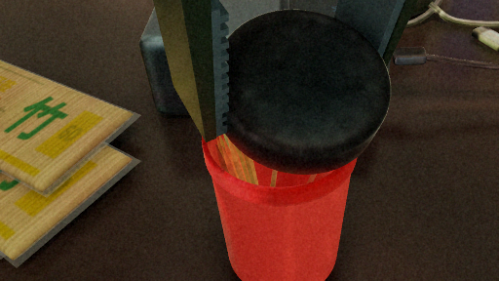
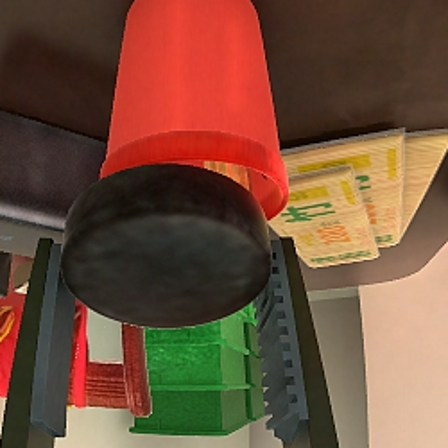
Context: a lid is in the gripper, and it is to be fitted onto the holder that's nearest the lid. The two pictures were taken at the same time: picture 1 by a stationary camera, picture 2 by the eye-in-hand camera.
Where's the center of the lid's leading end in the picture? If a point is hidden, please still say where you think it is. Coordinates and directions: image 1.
(297, 97)
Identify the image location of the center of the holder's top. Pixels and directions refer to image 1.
(279, 130)
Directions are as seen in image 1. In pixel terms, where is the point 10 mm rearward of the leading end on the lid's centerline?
(303, 78)
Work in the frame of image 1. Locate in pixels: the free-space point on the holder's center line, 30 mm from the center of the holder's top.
(277, 50)
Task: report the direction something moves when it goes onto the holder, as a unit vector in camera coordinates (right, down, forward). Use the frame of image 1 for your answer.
[0.06, 0.72, 0.69]
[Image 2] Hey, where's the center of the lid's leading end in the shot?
(166, 240)
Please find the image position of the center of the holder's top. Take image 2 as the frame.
(193, 205)
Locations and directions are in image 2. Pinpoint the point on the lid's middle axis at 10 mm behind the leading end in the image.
(166, 272)
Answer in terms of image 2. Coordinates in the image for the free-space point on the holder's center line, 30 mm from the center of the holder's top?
(194, 318)
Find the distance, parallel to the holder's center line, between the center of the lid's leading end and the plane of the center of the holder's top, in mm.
9.8 mm
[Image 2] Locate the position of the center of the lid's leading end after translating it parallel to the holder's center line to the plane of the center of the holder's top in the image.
(166, 206)
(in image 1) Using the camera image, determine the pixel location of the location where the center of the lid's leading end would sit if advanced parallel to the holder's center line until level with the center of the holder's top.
(296, 121)
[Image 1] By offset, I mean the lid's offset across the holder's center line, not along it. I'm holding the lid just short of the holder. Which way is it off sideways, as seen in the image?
Right.
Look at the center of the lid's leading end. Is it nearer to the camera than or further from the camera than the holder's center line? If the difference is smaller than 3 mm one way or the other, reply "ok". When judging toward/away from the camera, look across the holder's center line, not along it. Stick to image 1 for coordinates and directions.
further
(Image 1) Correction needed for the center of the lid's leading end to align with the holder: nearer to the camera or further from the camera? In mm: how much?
4.4 mm nearer
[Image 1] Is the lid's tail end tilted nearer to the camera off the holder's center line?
yes
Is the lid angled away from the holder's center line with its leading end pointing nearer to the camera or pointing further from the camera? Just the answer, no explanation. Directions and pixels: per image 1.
further
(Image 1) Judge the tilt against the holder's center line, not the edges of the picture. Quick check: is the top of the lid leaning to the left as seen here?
No.
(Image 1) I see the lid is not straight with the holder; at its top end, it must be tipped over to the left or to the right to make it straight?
It must be tipped to the left.
